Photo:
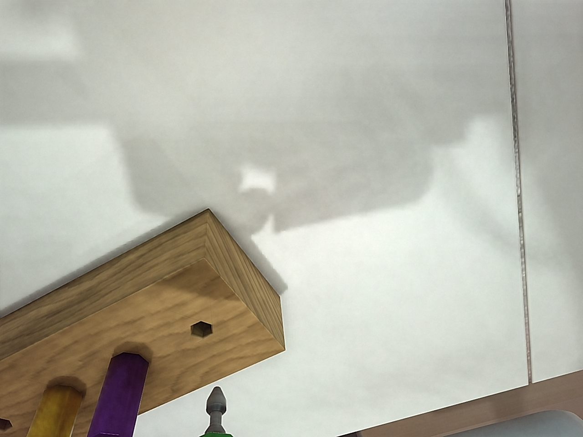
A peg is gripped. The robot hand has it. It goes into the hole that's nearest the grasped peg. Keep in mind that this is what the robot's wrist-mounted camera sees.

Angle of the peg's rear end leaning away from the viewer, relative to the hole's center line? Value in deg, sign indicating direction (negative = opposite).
-5
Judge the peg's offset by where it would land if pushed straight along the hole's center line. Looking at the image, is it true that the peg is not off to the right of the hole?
No
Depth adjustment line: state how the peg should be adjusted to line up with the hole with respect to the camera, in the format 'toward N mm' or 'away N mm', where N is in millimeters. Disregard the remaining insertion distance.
away 9 mm
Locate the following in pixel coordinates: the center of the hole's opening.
[201, 330]
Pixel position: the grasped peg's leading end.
[217, 388]
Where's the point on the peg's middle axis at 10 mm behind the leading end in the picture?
[215, 424]
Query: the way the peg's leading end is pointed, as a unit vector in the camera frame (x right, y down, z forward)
[-0.10, -0.50, 0.86]
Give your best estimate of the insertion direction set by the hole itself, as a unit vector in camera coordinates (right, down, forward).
[-0.09, -0.56, 0.82]
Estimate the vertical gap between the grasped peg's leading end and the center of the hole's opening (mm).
26
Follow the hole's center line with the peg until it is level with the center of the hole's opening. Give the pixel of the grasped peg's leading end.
[220, 309]
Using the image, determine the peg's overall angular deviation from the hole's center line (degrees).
5
